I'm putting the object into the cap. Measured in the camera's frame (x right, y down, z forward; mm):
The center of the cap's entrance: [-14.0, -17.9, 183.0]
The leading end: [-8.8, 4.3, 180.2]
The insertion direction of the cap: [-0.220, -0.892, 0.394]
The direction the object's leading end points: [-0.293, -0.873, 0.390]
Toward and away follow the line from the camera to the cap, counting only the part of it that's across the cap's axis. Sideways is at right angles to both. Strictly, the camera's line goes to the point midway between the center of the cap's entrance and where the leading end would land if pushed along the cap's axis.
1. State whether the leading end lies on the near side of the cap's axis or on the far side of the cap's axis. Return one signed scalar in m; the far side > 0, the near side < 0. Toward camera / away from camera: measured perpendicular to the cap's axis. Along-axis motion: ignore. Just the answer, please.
+0.0065

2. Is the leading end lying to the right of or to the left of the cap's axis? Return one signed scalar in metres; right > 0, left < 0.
+0.0001

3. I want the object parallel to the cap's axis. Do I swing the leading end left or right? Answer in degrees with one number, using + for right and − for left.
+4
